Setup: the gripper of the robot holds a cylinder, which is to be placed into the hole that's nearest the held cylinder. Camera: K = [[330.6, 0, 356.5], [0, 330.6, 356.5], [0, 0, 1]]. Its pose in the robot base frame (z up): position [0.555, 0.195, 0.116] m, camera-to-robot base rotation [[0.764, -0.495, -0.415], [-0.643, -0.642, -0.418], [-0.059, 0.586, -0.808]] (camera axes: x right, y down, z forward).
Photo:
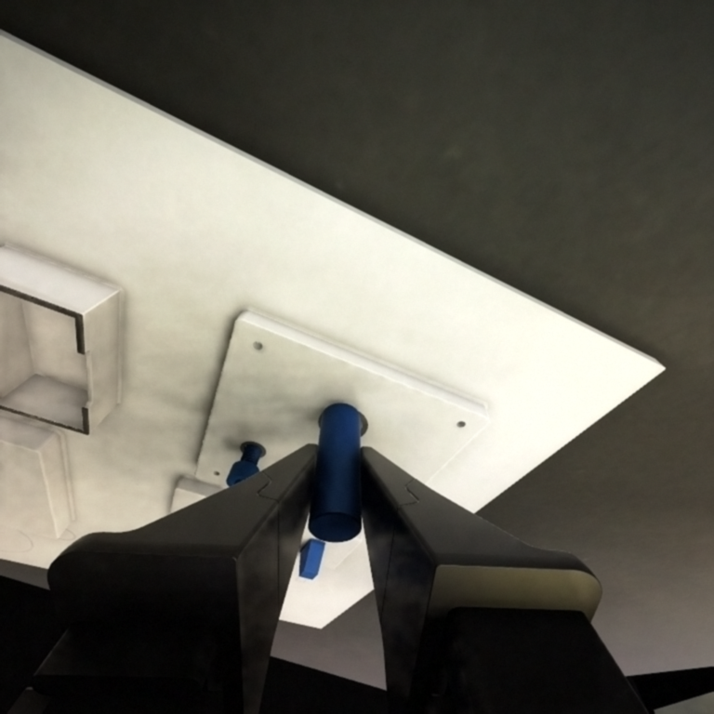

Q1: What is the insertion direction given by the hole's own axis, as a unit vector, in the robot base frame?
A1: [0.00, 0.00, -1.00]
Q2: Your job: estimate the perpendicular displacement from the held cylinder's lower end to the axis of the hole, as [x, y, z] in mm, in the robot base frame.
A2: [-3.7, -5.3, 0.0]
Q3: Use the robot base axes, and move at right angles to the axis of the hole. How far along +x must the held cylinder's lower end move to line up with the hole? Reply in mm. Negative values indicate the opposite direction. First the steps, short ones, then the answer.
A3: Move right ≈ 1.3 mm, along [0.69, -0.73, 0.00]
Move to the far side ≈ 6.3 mm, along [-0.73, -0.69, 0.00]
x: 1.3 × 0.69 + 6.3 × -0.73 = -3.7 mm
=> -3.7
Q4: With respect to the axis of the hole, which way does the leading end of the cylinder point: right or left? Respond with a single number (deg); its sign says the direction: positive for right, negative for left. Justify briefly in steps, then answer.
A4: Leading end at (340, 416)
30 mm back along its center line: (337, 476)
If it were straight, that would be at (332, 478)
The difference has a component of 4.7 px right
At about 2.82 px/mm, that's 4.7 / 2.82 = 1.7 mm
Its tail end leans asin(1.7 / 30) = 3° that way, so its leading end points left
=> -3
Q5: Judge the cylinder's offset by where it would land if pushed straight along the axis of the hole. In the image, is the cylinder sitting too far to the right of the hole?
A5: No
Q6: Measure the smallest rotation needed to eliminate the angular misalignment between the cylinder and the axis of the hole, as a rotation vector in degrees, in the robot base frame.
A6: [0, -4, 0]
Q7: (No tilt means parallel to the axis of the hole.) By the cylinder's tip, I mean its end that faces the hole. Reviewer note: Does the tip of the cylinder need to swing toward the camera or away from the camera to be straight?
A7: The tip needs to swing 3° toward the camera.
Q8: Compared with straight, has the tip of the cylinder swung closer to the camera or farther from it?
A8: farther
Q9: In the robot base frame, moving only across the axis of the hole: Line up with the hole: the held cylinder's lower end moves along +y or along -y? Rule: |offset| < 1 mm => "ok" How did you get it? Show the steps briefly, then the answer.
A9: Move right ≈ 1.3 mm, along [0.69, -0.73, 0.00]
Move to the far side ≈ 6.3 mm, along [-0.73, -0.69, 0.00]
y: 1.3 × -0.73 + 6.3 × -0.69 = -5.3 mm
=> -y
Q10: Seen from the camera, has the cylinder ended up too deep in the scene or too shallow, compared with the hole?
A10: Too shallow
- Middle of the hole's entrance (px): (343, 424)
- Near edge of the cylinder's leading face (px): (342, 402)
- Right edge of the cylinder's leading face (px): (360, 418)
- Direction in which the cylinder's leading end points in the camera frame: [0.00, -0.55, 0.84]
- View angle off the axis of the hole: 48 degrees
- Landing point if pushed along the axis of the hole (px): (341, 414)
